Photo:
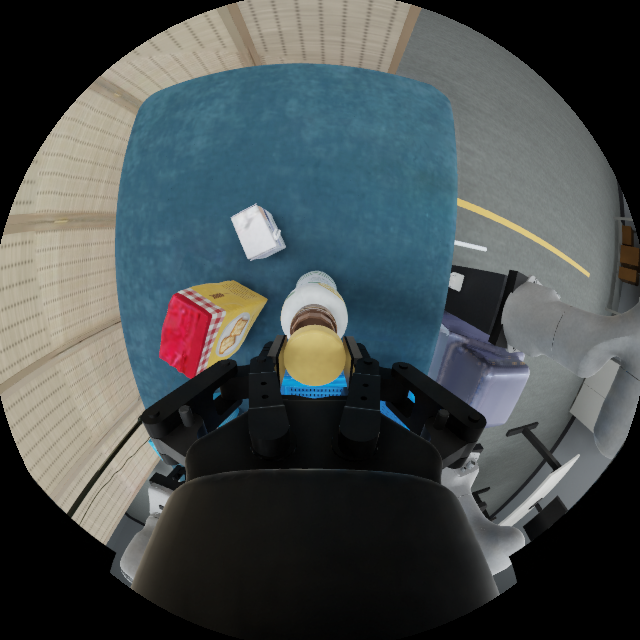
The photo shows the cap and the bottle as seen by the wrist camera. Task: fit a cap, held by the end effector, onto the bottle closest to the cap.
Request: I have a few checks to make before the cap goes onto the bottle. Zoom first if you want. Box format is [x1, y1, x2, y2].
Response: [270, 310, 370, 410]
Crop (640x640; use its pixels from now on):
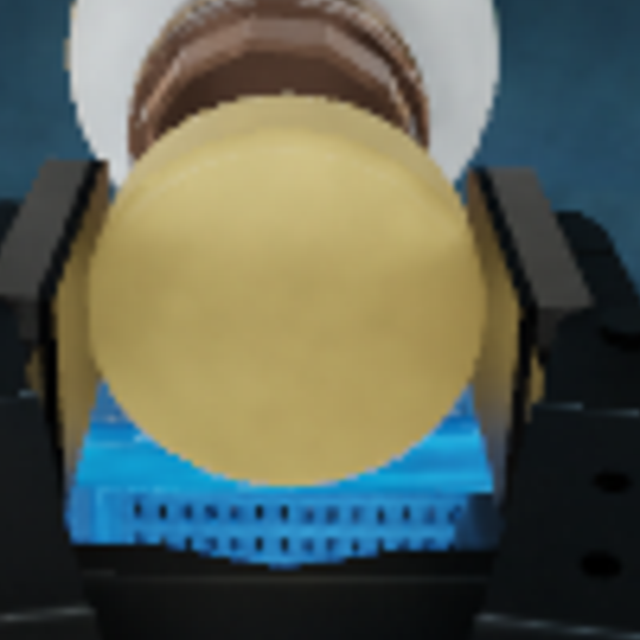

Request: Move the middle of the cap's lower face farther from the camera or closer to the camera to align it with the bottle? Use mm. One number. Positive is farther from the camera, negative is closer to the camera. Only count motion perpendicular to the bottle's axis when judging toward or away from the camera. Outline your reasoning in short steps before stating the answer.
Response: Leading end at [287, 267], bottle at [276, 176]
Gap along the axis ≈ 18.8 mm
Pushed straight on, it lands at [289, 201]
Its miss has a component of 23.8 px farther from the camera
Scale that way ≈ 7.73 px/mm
Offset = 23.8 / 7.73 = 3.1 mm
Final answer: -3.1

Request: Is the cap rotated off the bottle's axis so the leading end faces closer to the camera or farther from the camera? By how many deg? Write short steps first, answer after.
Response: Leading end at [287, 267]
10 mm back along its center line: [285, 309]
If it were straight, that would be at [285, 309]
The difference has a component of 0.2 px farther from the camera
At about 8.73 px/mm, that's 0.2 / 8.73 = 0.0 mm
Its rear end leans asin(0.0 / 10) = 0° that way
Final answer: 0°
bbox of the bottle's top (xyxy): [133, 38, 419, 304]
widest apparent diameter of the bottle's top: 287 px
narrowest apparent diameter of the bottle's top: 265 px
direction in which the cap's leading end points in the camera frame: [0.00, -0.30, 0.96]
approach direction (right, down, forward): [-0.01, -0.29, 0.96]
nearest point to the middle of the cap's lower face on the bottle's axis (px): [272, 240]
